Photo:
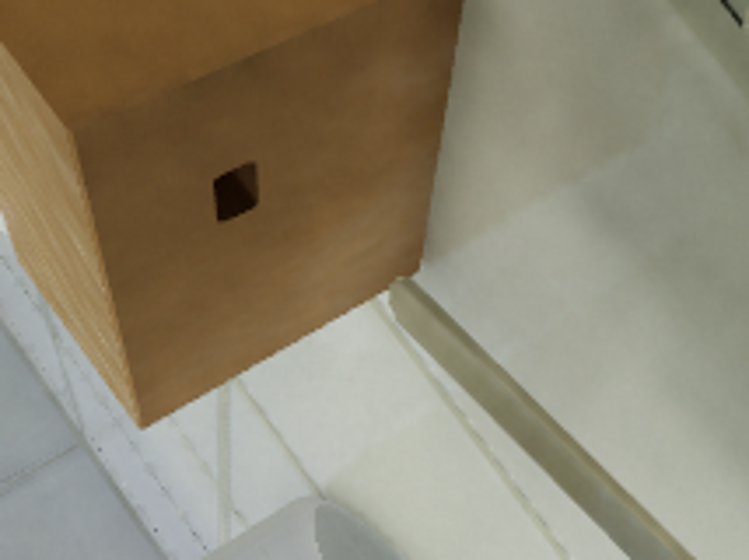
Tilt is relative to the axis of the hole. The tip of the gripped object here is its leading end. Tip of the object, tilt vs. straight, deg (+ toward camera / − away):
-12°

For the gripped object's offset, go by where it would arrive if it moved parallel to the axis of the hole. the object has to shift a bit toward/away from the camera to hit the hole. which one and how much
away, 4.0 mm

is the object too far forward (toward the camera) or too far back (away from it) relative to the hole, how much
too far forward, 4.0 mm

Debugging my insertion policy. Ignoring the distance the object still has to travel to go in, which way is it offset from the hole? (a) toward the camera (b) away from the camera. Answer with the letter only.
a

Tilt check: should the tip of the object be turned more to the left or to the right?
right

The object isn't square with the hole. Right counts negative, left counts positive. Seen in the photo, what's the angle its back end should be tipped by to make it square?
5°

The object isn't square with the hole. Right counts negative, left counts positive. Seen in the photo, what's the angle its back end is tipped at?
-5°

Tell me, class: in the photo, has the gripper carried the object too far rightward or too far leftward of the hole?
It has carried it too far rightward.

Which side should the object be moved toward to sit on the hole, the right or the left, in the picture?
left

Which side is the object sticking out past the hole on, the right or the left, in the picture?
right
